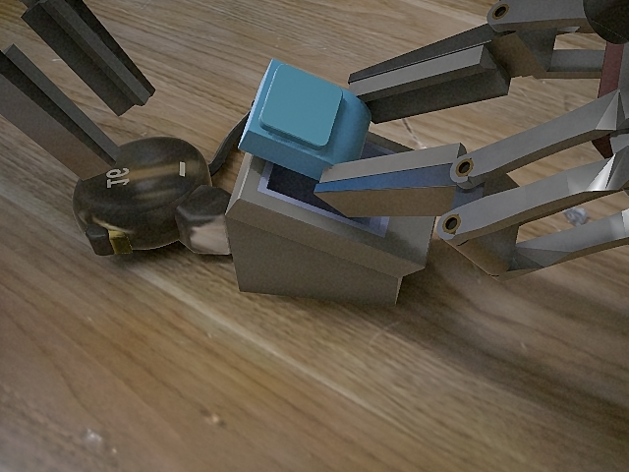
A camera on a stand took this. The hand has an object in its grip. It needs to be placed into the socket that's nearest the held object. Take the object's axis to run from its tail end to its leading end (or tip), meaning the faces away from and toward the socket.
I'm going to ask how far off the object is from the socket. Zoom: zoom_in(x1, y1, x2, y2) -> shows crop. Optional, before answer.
zoom_in(80, 0, 470, 390)
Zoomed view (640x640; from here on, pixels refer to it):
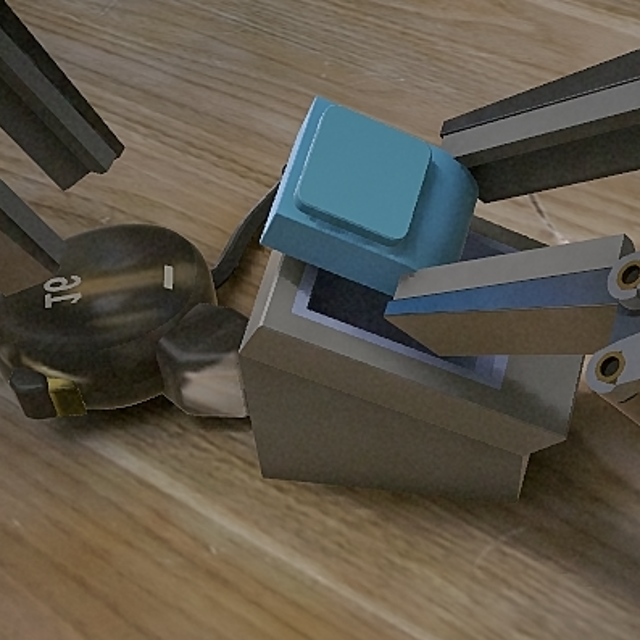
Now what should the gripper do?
Shift the object 14.3 mm to the right and 11.8 mm toward the bottom of the picture. Then slide it straight in.
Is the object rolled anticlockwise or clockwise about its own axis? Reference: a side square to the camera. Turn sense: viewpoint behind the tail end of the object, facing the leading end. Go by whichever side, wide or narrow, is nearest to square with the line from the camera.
anticlockwise
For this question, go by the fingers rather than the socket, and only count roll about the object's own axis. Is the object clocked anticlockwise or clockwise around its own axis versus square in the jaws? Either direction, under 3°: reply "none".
none
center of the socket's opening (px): (417, 282)
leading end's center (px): (369, 224)
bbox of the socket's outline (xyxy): [306, 187, 520, 377]
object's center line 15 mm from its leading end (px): (387, 200)
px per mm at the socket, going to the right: 3.8
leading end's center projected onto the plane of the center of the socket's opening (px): (363, 232)
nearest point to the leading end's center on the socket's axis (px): (425, 275)
